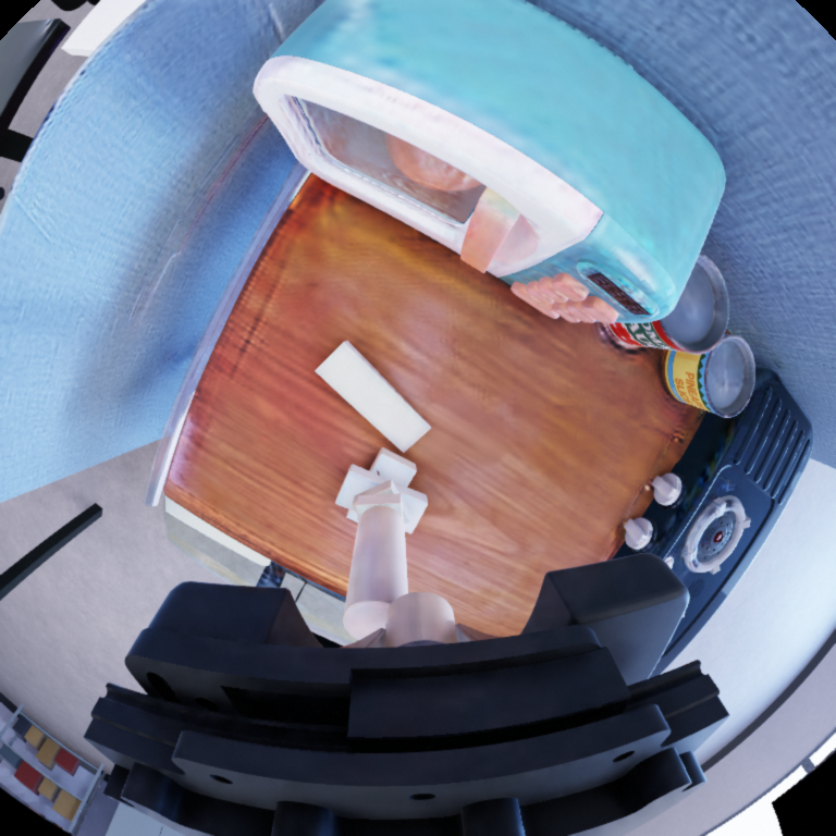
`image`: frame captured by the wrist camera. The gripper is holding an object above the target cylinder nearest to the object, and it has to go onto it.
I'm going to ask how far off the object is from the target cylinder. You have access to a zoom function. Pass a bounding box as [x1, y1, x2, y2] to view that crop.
[310, 460, 560, 710]
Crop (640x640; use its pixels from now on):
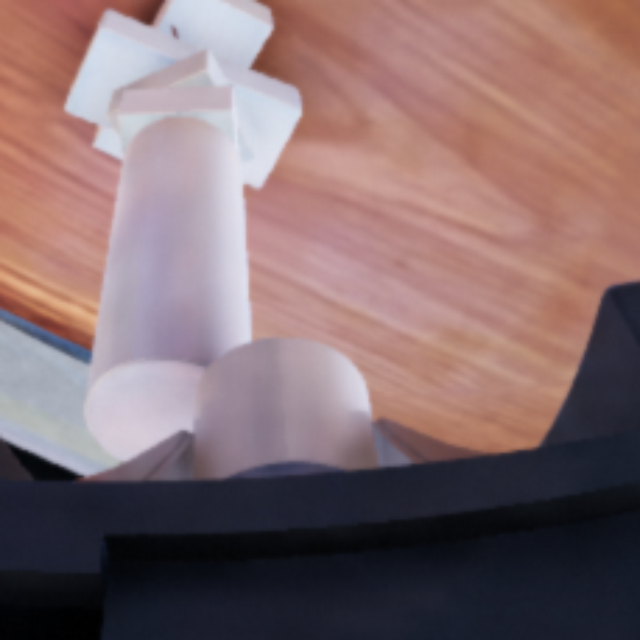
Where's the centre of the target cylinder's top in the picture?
[169, 421]
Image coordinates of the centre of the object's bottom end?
[280, 401]
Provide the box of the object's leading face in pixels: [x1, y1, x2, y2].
[194, 334, 366, 461]
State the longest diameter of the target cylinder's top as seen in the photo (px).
172
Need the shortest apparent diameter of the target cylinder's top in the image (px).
116
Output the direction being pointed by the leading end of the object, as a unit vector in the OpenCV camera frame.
[-0.03, -0.18, 0.98]
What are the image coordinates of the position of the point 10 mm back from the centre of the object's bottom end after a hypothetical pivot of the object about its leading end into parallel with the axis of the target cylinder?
[283, 442]
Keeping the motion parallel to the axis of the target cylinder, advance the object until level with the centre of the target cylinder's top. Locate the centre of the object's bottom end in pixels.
[280, 394]
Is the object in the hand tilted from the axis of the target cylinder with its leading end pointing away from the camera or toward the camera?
Away
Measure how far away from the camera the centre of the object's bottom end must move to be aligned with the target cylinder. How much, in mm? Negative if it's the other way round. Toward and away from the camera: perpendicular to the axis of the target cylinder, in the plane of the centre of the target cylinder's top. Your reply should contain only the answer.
7.0
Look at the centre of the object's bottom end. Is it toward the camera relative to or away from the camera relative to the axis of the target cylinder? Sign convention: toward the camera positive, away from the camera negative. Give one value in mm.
7.0
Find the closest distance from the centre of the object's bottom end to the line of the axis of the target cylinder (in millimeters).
20.3
